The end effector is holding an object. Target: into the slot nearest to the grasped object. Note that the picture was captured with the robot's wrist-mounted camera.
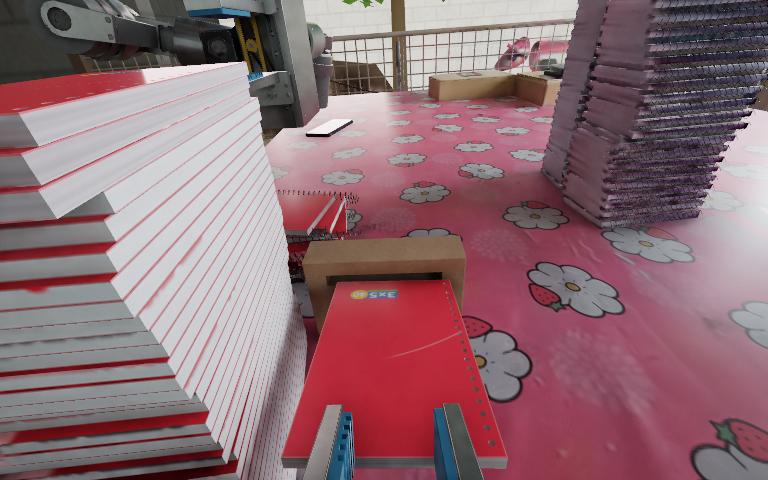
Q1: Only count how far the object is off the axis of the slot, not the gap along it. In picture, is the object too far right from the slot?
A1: Yes
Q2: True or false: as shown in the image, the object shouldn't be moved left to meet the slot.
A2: False
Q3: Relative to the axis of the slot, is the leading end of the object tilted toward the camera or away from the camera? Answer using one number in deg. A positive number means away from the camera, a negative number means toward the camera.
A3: 10
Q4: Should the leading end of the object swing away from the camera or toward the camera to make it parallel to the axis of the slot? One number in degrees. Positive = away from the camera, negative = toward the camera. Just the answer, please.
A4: -10
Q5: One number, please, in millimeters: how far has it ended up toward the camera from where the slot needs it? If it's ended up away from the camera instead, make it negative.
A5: -2 mm
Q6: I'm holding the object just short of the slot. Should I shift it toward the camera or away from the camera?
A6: I should shift it toward the camera.
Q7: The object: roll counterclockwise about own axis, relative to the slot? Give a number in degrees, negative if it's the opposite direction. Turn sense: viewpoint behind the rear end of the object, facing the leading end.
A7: -1
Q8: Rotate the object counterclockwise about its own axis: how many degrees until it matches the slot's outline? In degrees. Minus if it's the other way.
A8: 1
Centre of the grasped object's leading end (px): (393, 284)
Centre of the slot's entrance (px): (383, 279)
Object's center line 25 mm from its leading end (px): (393, 303)
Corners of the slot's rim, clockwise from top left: (325, 275), (442, 272), (442, 282), (327, 285)
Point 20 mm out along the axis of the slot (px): (382, 297)
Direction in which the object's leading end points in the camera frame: [0.03, -0.37, 0.93]
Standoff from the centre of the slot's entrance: 3 mm
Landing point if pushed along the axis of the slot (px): (393, 281)
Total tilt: 10°
